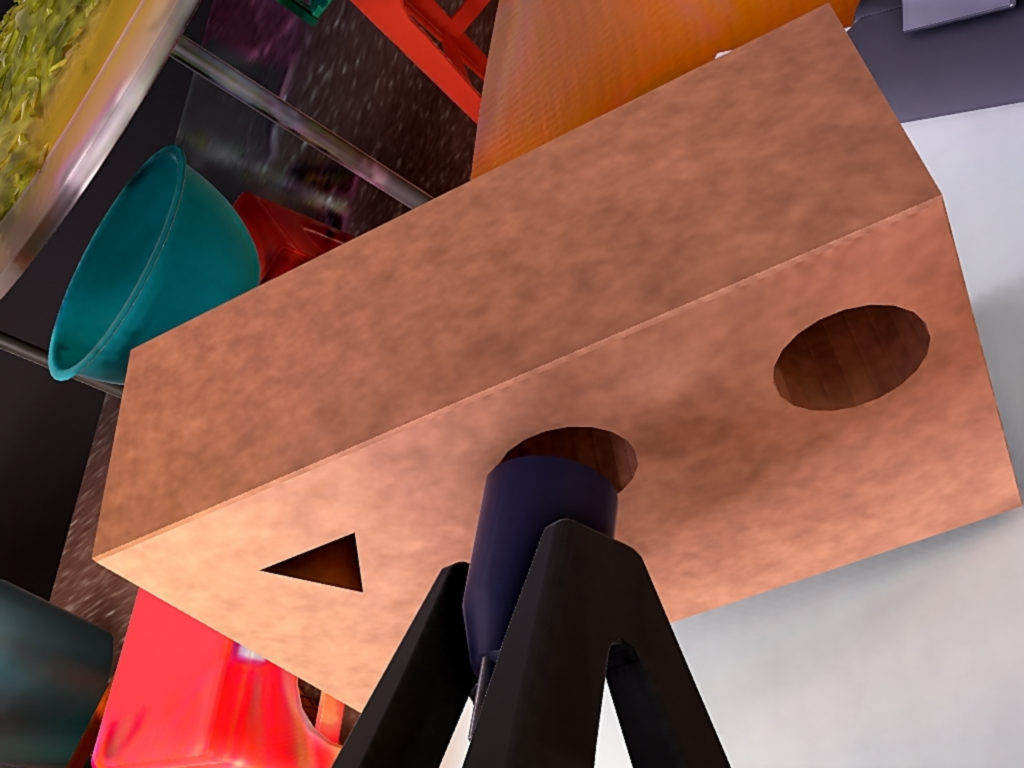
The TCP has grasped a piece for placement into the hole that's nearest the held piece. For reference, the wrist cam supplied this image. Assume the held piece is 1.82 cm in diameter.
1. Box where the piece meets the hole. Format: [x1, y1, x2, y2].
[460, 290, 760, 590]
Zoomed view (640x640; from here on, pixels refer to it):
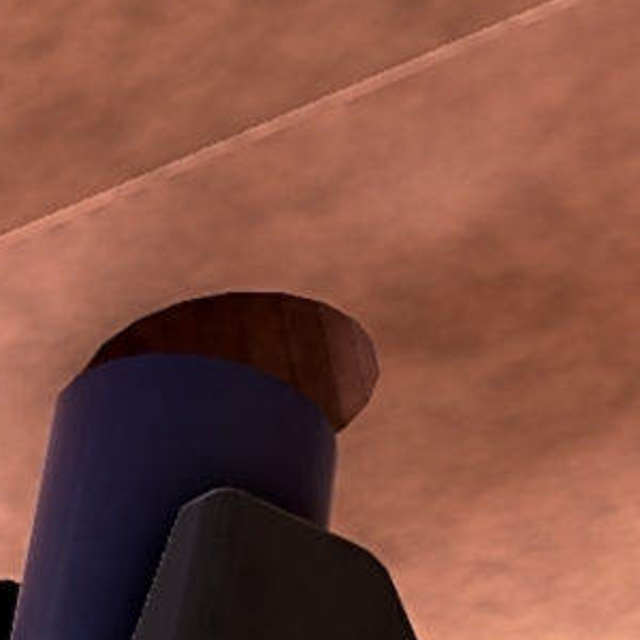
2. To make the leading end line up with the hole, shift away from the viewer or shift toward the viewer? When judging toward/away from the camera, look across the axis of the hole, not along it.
away
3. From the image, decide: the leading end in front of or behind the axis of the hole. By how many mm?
in front, 2 mm
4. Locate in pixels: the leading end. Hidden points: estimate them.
(194,437)
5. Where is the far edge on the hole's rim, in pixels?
(240,472)
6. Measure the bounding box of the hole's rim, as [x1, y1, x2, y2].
[77, 292, 378, 474]
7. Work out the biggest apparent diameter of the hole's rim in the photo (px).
305 px
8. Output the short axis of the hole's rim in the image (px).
178 px
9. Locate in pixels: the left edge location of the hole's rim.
(76,411)
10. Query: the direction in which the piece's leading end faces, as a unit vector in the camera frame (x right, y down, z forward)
[0.15, -0.77, 0.63]
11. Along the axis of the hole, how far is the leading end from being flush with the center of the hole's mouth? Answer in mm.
5 mm
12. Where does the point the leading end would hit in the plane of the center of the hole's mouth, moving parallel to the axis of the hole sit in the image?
(183,372)
